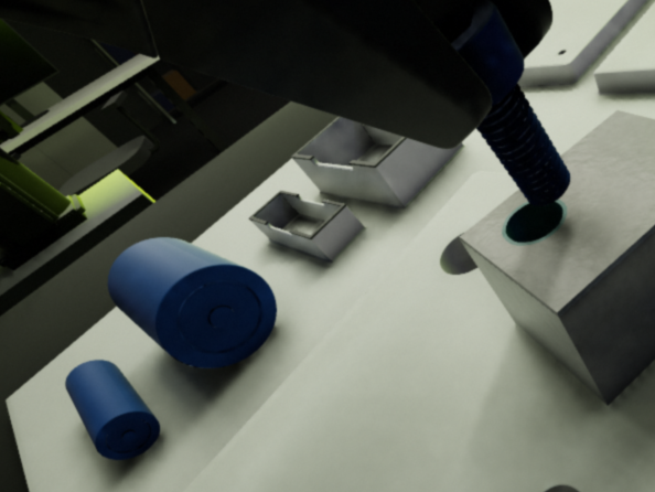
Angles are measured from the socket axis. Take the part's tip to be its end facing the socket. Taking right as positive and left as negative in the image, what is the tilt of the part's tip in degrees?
7°
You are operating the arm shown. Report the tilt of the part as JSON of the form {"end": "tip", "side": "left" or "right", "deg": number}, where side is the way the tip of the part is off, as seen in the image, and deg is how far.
{"end": "tip", "side": "right", "deg": 7}
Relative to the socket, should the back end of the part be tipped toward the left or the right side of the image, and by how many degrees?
Toward the right side, 7 degrees
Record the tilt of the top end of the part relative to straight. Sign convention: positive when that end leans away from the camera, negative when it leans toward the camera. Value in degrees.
-5°
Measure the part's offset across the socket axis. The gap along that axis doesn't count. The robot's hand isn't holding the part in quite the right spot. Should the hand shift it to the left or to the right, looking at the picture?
It should shift it to the left.
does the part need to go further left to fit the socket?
yes
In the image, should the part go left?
Yes
